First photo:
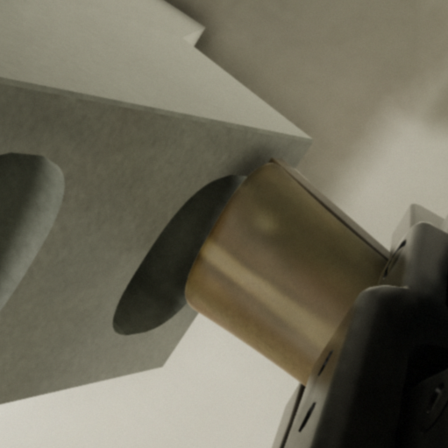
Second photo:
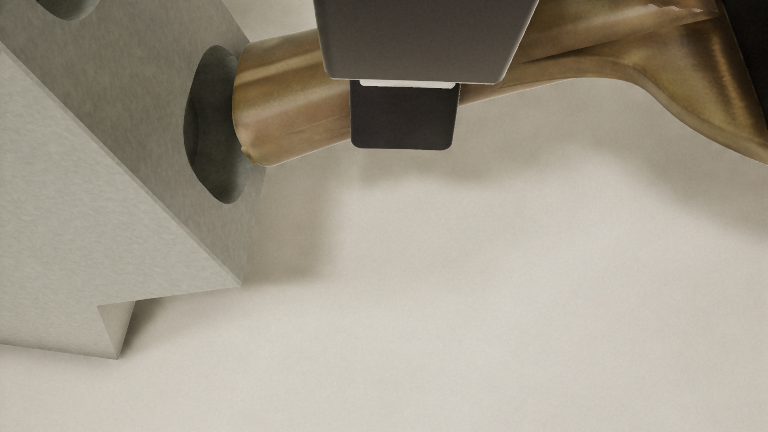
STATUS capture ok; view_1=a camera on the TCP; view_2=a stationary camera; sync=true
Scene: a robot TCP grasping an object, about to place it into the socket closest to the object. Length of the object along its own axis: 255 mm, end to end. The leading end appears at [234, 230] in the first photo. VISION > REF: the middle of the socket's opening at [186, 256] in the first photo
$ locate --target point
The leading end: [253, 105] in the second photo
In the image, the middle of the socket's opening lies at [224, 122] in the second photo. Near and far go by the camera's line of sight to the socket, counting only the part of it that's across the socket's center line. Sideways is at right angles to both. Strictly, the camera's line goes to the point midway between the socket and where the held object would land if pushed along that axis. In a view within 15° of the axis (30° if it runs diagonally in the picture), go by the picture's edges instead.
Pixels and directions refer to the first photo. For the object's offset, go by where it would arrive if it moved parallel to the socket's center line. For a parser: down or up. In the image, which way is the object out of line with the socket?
up

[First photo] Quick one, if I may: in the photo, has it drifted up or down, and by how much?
Up, 9.9 mm

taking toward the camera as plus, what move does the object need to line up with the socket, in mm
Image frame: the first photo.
+1.1 mm
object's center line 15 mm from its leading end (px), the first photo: [294, 276]
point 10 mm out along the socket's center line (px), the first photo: [221, 291]
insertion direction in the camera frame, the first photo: [-0.67, -0.56, 0.49]
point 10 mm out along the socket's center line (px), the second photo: [262, 114]
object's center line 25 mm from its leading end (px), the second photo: [350, 78]
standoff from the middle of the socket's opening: 3.2 mm
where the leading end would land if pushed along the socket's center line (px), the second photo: [241, 107]
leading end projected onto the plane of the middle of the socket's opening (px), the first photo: [223, 219]

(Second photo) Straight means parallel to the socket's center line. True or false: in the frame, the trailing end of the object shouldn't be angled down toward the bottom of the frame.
False

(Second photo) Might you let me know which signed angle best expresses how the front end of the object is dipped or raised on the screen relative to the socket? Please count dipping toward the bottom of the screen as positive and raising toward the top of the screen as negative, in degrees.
+2.7°
